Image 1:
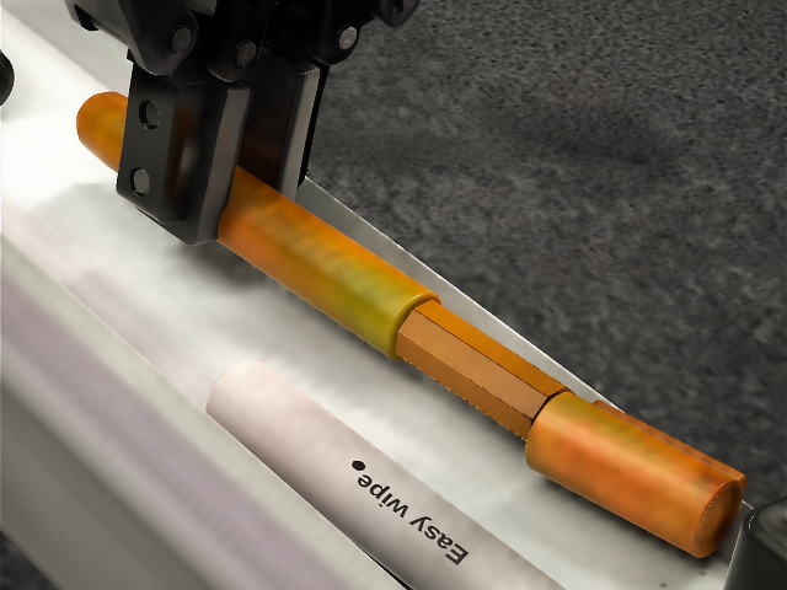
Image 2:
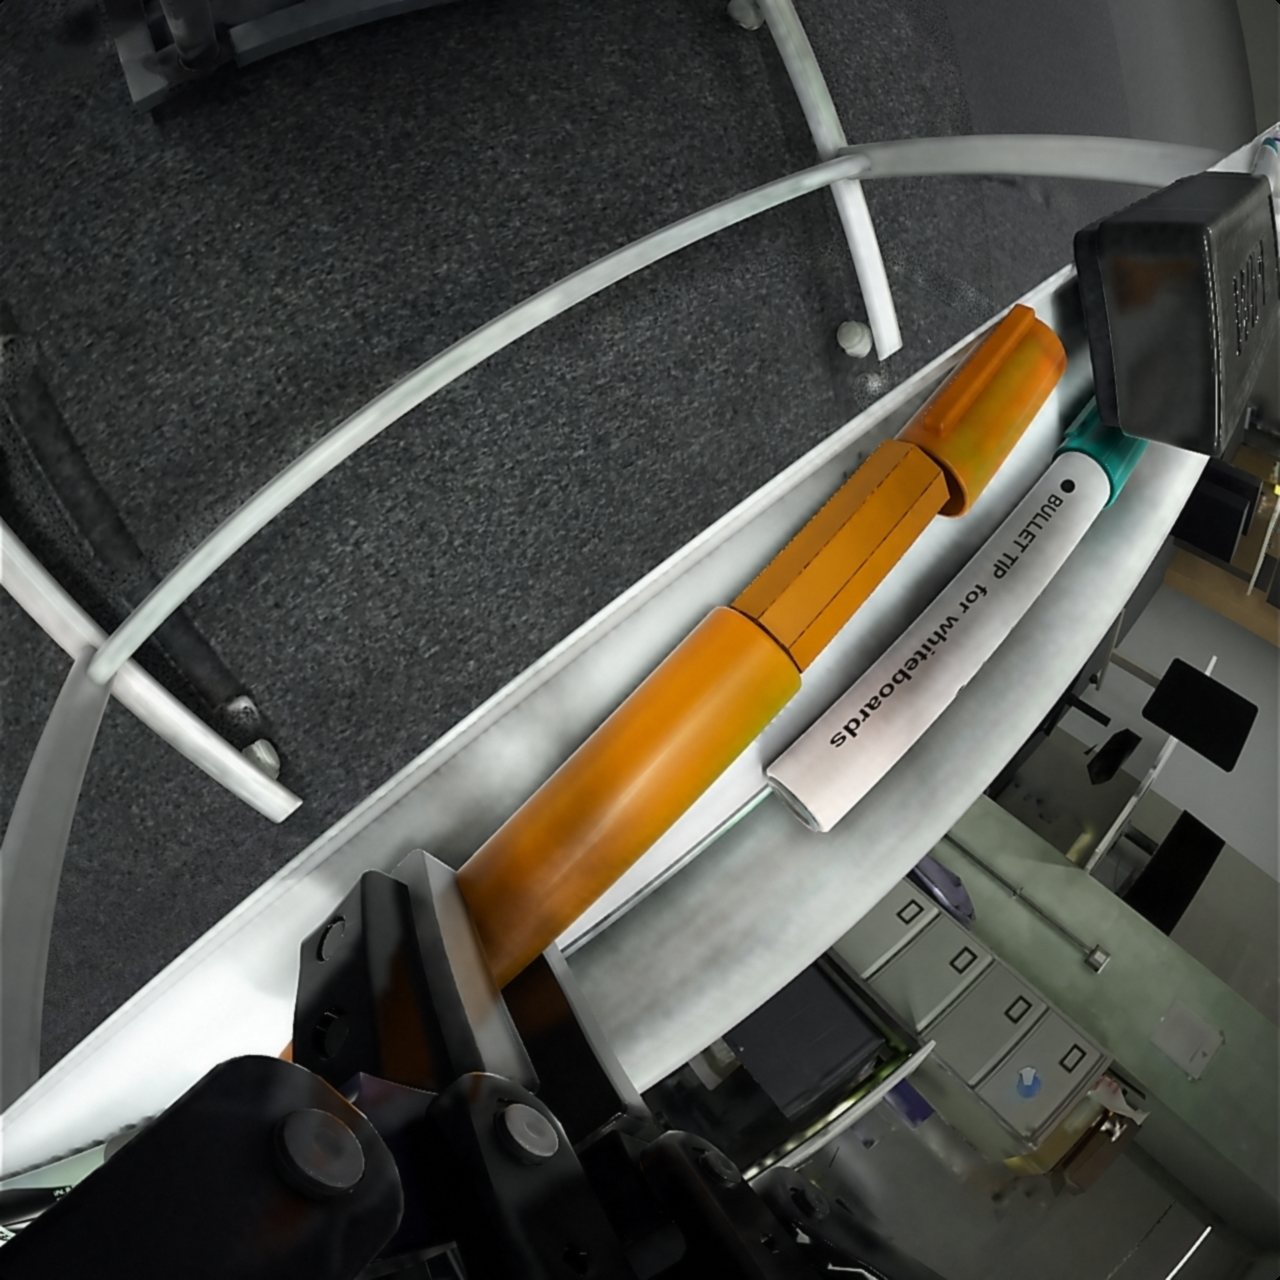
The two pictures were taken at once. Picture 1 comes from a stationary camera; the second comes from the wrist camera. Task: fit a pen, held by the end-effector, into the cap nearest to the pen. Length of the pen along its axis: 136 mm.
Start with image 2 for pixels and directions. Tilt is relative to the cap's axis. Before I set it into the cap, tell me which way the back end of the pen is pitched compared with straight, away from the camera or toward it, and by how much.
Toward the camera by 5°
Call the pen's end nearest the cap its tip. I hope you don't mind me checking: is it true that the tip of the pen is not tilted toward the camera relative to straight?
Yes
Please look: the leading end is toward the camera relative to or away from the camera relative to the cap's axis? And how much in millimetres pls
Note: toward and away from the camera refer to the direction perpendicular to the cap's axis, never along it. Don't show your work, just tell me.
toward, 2.5 mm
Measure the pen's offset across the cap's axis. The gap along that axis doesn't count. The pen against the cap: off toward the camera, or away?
toward the camera
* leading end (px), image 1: (552, 418)
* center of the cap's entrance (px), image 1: (550, 430)
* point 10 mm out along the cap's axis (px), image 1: (509, 408)
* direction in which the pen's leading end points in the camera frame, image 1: [0.71, 0.46, -0.53]
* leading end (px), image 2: (911, 474)
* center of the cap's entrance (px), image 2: (925, 481)
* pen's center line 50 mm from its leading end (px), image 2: (688, 721)
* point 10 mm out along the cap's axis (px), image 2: (889, 524)
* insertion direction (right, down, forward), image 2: [0.69, -0.73, 0.02]
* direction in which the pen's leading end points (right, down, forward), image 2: [0.69, -0.71, 0.11]
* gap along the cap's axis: 2.3 mm
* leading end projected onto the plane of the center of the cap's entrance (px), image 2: (919, 465)
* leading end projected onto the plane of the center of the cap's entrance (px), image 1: (561, 423)
